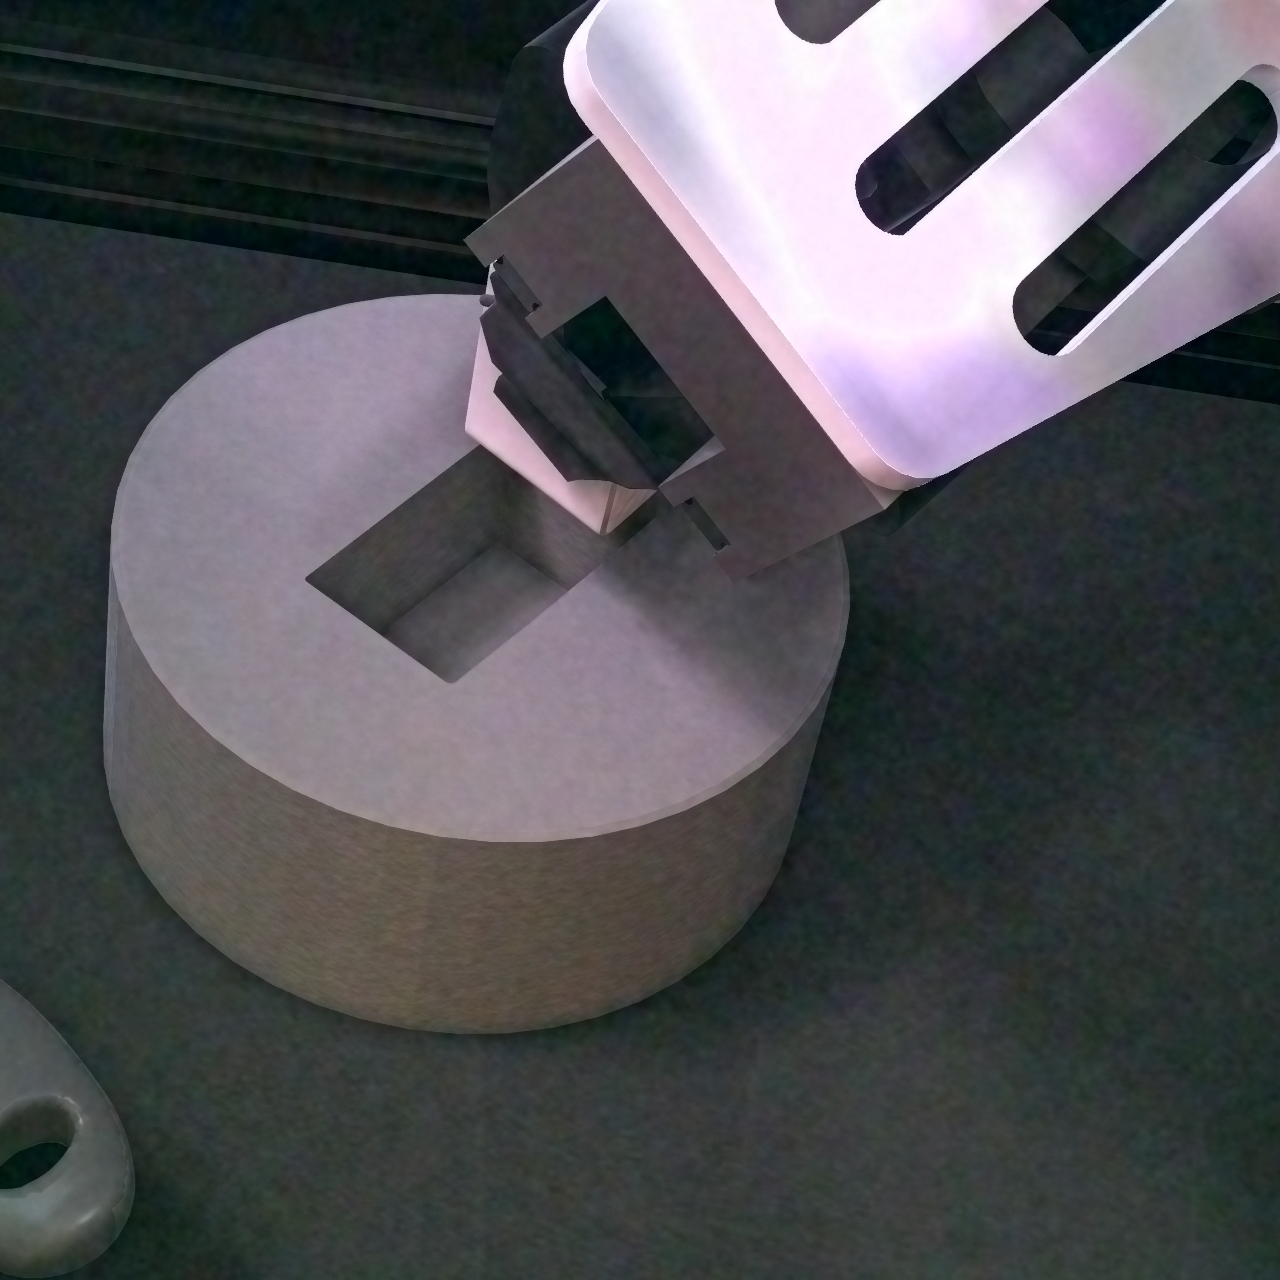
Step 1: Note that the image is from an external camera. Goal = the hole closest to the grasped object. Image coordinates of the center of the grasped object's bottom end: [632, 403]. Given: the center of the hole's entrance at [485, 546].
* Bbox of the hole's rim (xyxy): [303, 415, 662, 686]
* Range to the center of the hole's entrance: 40.9 cm
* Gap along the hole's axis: 14.6 mm
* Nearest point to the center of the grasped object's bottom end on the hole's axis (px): [499, 458]
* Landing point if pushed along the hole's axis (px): [615, 490]
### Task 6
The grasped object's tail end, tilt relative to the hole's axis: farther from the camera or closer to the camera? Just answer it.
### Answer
Closer
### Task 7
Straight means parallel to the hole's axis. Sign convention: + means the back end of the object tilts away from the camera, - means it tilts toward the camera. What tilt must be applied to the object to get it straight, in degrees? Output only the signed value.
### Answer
+7
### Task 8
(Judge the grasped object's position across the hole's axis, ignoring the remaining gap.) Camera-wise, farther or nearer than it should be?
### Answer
Farther
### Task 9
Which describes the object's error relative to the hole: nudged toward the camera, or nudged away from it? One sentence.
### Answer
It's nudged away from the camera.
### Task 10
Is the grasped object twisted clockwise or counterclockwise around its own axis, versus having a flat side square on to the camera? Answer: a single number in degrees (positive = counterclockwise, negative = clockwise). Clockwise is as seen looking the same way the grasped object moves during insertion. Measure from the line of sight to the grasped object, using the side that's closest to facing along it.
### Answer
-29
